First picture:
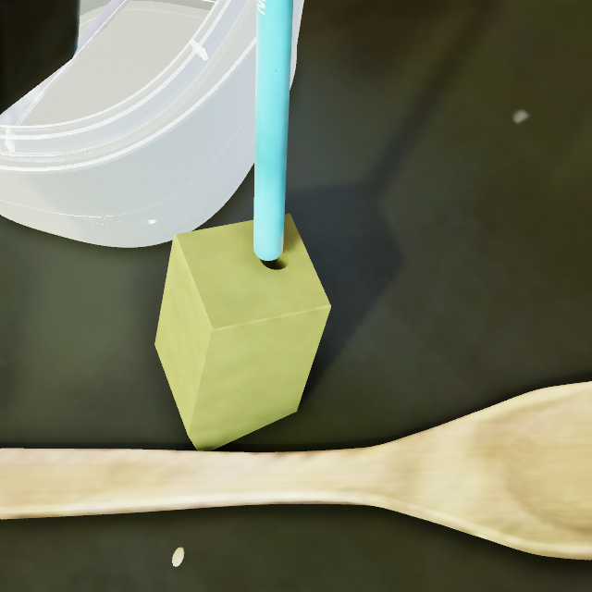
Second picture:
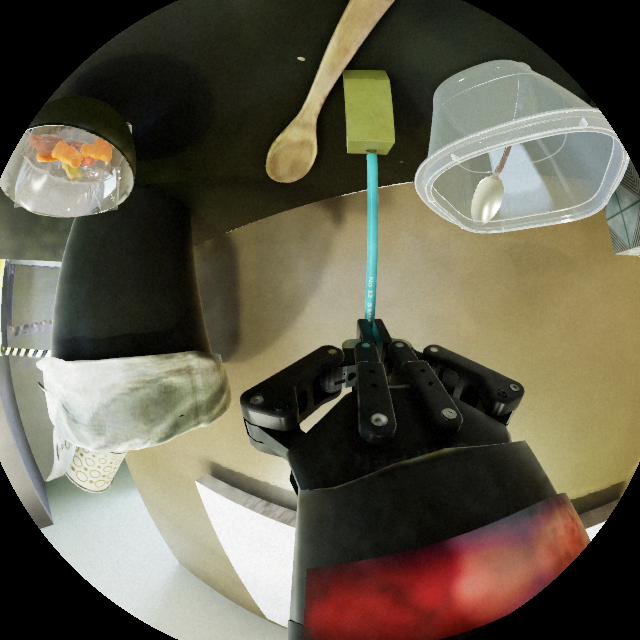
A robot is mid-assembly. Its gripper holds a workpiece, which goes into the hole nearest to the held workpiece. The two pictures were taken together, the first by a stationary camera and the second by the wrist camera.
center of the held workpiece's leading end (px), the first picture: [268, 250]
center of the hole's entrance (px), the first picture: [274, 257]
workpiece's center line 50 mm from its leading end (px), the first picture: [271, 124]
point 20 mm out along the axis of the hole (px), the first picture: [288, 207]
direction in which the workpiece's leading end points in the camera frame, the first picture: [-0.03, 0.52, 0.85]
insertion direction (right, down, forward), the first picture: [-0.17, 0.58, 0.80]
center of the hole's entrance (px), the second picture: [371, 150]
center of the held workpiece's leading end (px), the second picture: [371, 154]
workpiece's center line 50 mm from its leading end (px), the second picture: [372, 221]
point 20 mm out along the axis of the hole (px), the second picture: [372, 176]
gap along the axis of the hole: 0.4 cm
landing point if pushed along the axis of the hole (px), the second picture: [371, 149]
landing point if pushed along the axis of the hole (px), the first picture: [265, 259]
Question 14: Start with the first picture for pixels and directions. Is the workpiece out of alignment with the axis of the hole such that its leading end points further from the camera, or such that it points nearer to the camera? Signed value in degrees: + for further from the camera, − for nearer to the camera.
+5.6
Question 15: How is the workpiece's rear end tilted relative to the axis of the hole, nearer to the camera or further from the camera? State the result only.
nearer
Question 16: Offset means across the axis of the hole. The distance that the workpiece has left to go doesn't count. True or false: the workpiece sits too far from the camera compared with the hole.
False
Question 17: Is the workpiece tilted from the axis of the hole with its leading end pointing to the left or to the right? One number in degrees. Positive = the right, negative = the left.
+7.0
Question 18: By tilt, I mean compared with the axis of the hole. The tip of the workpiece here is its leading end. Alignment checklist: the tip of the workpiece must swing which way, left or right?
left
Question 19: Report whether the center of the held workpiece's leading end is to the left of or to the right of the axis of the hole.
left
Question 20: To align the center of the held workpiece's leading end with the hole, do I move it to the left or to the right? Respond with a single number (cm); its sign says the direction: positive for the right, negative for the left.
+0.2
